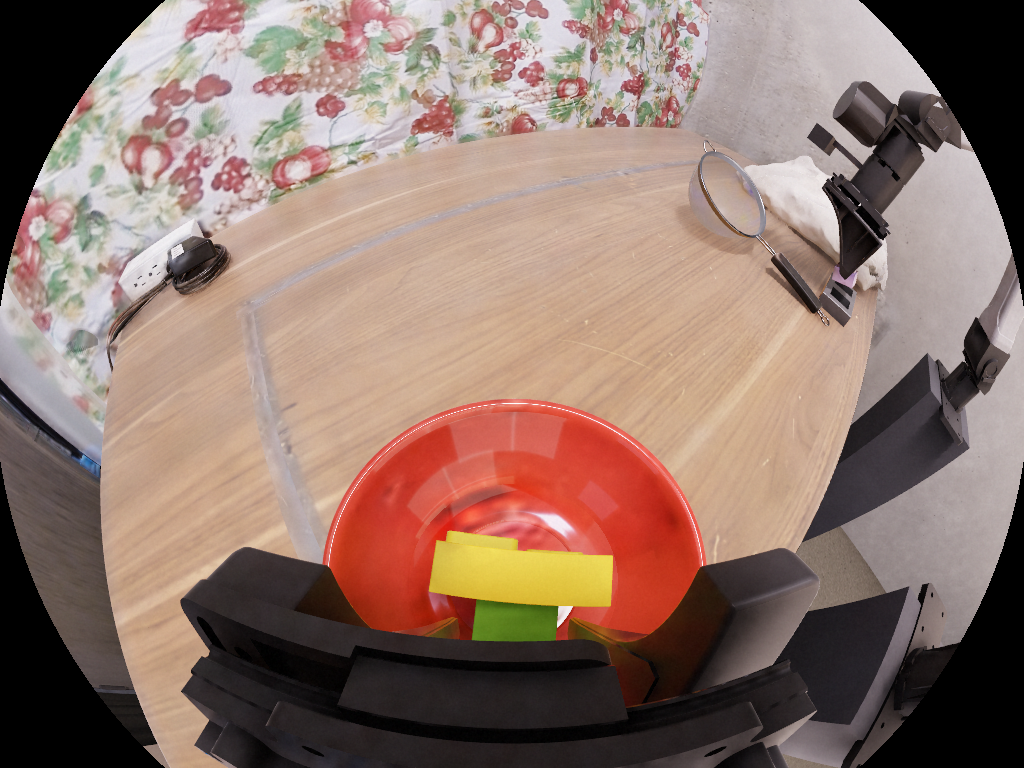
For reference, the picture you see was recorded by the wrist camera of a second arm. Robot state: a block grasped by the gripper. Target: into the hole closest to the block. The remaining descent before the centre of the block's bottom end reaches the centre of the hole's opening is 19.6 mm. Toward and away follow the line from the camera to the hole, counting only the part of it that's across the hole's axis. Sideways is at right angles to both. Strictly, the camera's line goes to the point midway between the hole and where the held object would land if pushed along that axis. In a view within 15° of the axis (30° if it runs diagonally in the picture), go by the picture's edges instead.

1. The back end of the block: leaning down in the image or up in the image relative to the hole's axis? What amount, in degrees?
Up, 20 degrees
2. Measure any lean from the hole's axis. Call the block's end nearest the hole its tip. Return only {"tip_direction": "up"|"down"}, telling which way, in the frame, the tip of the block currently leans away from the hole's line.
{"tip_direction": "down"}
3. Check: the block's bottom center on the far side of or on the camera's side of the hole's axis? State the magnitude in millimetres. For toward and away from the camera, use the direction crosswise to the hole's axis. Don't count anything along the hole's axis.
Can't tell exactly from this view: probably between 1 mm to the camera's side and 18 mm to the far side. A closer look or another angle would help.
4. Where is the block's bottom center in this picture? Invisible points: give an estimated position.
(843, 281)
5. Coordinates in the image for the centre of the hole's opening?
(840, 297)
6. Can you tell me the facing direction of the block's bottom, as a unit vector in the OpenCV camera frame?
[0.12, 0.79, 0.60]
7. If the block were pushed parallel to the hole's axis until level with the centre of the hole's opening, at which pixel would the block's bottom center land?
(836, 292)
